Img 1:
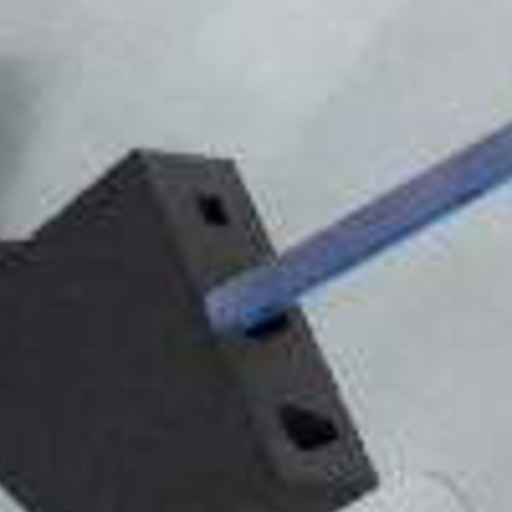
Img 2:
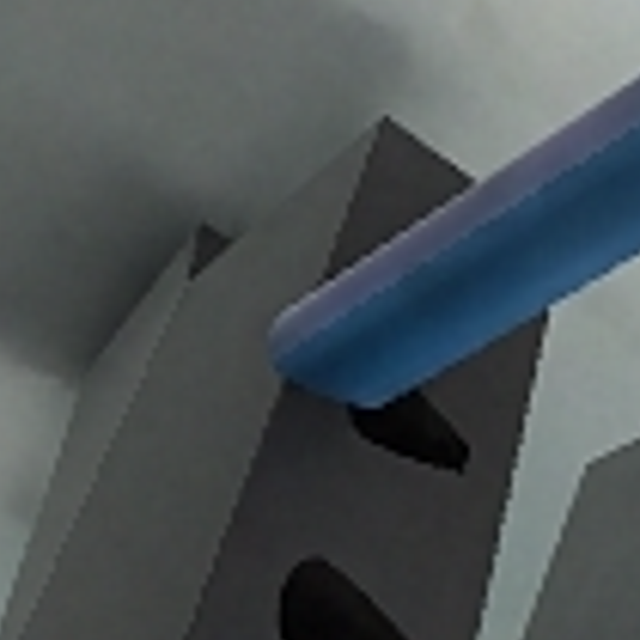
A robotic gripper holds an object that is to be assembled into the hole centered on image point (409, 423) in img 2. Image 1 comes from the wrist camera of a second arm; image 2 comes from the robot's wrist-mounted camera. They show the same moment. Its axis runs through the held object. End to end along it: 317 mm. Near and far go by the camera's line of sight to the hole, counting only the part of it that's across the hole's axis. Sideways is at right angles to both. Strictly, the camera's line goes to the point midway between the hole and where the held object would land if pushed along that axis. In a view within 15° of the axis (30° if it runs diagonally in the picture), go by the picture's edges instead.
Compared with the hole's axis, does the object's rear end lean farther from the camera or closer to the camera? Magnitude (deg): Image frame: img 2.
6° closer

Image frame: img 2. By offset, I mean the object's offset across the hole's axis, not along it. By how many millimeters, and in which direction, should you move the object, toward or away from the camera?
7.0 mm away from the camera

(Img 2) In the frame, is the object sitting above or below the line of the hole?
Above

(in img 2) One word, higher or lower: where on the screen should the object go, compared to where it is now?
lower
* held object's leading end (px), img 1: [231, 314]
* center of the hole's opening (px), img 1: [260, 317]
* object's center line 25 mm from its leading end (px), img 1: [351, 246]
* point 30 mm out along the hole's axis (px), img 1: [396, 217]
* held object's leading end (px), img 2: [325, 363]
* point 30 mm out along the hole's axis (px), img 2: [607, 280]
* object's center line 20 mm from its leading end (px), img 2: [449, 286]
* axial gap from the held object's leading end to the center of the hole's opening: 2.3 mm
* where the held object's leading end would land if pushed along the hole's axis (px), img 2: [311, 374]
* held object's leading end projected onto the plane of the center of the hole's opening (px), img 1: [221, 322]
